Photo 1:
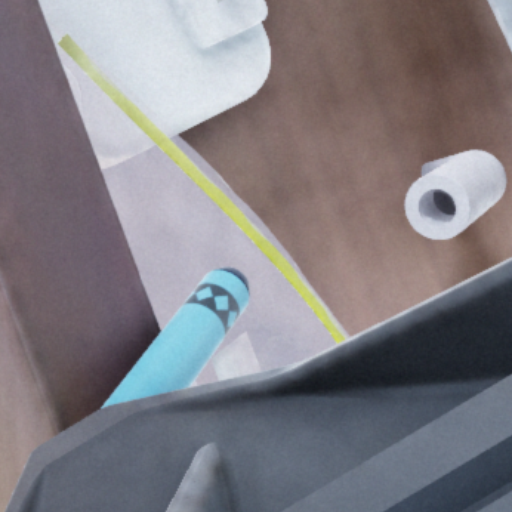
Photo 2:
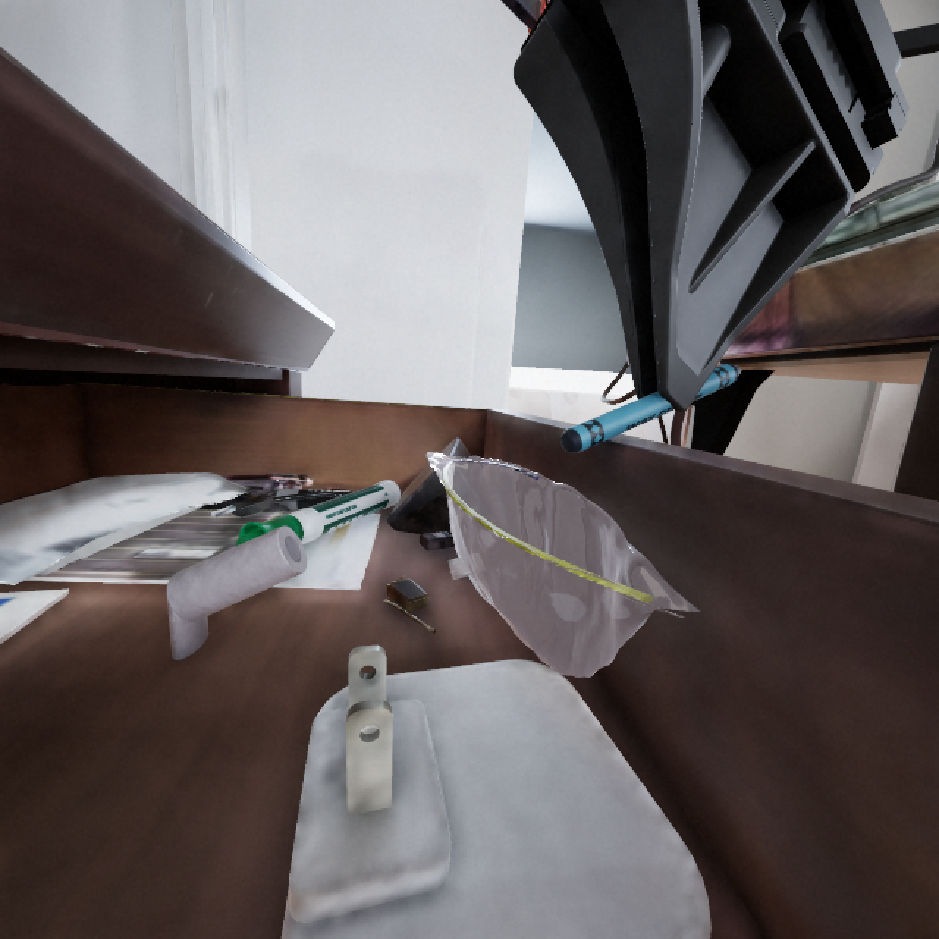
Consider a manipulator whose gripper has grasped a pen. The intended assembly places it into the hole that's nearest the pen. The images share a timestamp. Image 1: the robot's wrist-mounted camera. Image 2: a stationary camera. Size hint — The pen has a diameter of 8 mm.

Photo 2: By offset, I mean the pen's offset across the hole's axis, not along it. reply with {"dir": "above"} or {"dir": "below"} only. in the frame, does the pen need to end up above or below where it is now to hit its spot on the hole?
{"dir": "above"}
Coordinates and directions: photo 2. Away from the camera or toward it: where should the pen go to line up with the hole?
Away from it
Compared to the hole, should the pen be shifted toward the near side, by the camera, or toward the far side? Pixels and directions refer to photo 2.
Toward the far side, 8.0 mm.
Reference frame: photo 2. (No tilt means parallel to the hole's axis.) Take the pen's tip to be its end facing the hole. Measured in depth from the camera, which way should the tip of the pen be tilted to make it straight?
Away from the camera
